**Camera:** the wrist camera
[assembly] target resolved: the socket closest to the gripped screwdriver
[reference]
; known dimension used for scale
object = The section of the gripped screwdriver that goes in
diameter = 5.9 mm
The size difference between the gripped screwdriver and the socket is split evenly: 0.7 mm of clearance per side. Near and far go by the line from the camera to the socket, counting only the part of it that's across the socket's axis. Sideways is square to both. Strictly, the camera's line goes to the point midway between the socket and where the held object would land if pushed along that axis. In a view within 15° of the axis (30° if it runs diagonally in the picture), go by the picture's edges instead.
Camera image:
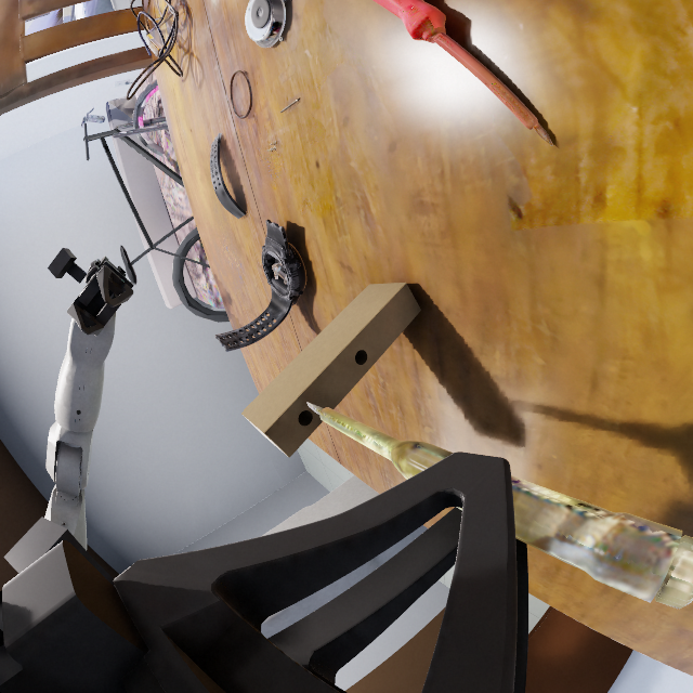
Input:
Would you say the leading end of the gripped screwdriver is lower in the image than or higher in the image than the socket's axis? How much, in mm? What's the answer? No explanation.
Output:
Higher, 5.8 mm
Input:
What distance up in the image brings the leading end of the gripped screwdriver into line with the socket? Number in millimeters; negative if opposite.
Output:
-5.8
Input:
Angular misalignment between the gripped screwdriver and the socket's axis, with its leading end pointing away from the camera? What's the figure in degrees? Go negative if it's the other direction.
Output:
0.3
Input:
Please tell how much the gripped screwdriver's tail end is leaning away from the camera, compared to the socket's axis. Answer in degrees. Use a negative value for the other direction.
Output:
-0.3
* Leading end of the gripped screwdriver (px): (308, 404)
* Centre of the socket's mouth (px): (305, 418)
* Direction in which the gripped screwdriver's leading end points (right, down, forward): [-0.55, -0.11, 0.83]
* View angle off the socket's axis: 32.6 degrees
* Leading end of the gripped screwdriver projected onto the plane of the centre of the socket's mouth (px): (304, 402)
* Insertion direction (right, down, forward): [-0.56, -0.10, 0.82]
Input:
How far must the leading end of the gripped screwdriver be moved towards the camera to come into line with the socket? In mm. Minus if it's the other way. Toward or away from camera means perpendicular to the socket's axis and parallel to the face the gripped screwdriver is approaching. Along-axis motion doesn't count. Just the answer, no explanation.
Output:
-4.2
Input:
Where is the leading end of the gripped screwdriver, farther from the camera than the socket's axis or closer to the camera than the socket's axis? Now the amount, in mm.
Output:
Closer, 4.2 mm
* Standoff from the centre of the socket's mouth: 3.2 mm
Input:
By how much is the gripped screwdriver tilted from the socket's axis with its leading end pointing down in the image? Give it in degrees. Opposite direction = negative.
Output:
-0.8
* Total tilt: 0.9 degrees
